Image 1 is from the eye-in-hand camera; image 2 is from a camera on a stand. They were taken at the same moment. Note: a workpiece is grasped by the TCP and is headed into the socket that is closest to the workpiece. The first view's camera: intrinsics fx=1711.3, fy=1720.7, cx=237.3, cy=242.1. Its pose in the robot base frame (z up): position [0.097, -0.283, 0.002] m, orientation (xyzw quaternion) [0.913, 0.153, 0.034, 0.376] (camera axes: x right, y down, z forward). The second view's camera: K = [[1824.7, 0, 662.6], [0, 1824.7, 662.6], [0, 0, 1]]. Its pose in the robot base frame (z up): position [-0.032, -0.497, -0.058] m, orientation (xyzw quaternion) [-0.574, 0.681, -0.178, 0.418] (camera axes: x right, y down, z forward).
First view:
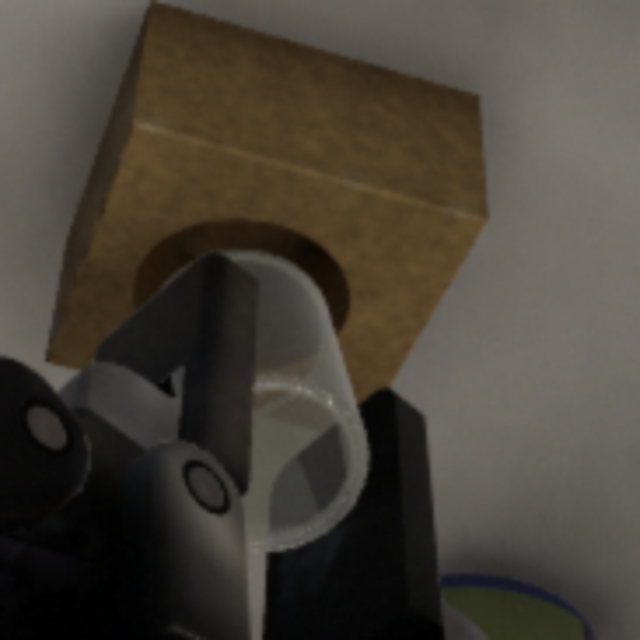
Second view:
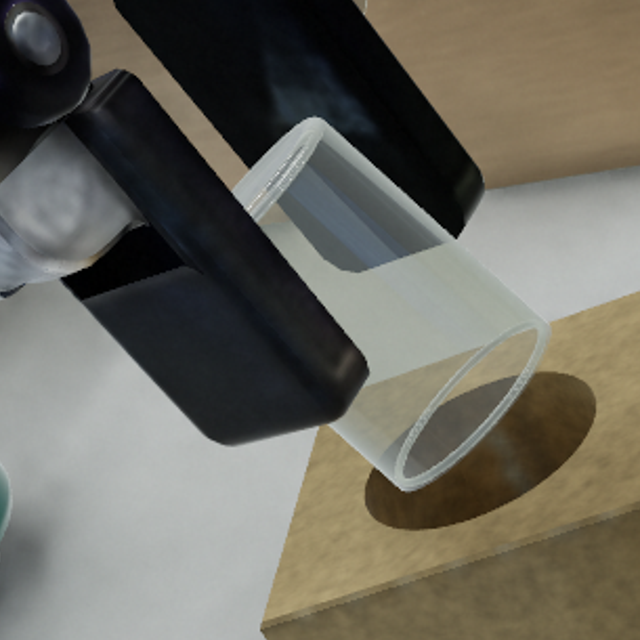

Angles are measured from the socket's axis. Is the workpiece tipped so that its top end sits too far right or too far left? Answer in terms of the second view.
left

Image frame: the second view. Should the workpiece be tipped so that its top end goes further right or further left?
right

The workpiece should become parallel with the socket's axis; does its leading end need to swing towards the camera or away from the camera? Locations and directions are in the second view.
Away

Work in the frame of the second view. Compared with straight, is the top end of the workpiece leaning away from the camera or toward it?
Away
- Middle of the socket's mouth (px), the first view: (241, 298)
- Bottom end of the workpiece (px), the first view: (237, 336)
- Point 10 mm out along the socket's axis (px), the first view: (237, 356)
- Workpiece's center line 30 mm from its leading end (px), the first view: (266, 459)
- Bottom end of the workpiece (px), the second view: (472, 405)
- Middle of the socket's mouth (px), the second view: (479, 447)
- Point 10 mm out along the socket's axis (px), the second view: (439, 373)
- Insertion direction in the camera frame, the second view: [0.36, 0.72, 0.59]
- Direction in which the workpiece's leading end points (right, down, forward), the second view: [0.69, 0.60, 0.42]
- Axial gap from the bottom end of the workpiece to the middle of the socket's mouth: 5.0 mm
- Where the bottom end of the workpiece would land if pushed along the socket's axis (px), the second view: (492, 442)
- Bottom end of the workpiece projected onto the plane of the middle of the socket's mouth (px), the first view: (239, 307)

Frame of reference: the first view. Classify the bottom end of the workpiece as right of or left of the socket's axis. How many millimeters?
Left, 0.2 mm

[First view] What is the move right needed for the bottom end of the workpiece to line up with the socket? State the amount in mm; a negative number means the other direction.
0.2
